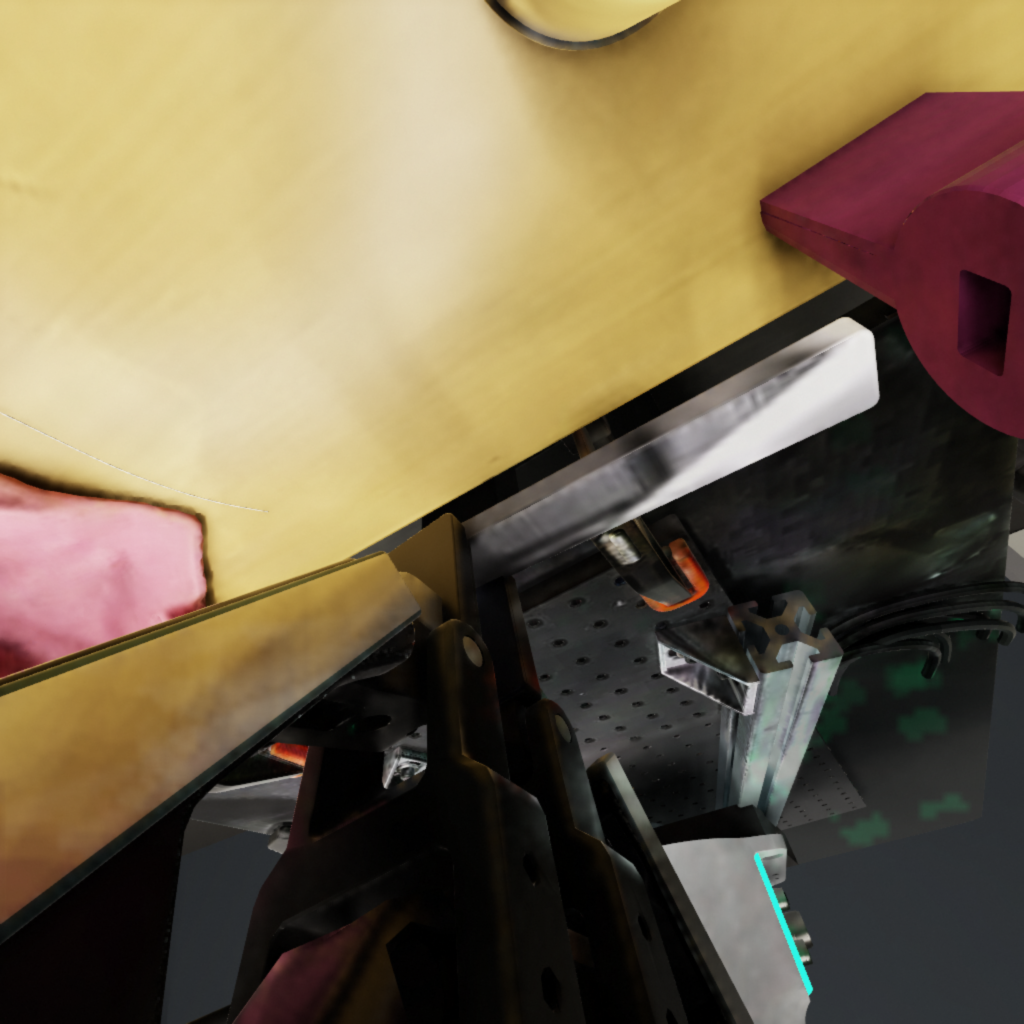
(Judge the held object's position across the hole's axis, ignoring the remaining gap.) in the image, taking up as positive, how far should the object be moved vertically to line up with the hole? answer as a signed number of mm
-4.2 mm
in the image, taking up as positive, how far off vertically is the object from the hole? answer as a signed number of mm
+4.2 mm
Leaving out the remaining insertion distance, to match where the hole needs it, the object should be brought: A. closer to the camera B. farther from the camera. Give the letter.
B
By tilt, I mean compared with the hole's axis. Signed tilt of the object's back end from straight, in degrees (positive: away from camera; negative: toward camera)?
+3°
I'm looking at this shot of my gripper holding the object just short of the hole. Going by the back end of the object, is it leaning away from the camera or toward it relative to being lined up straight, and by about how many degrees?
Away from the camera, 3°
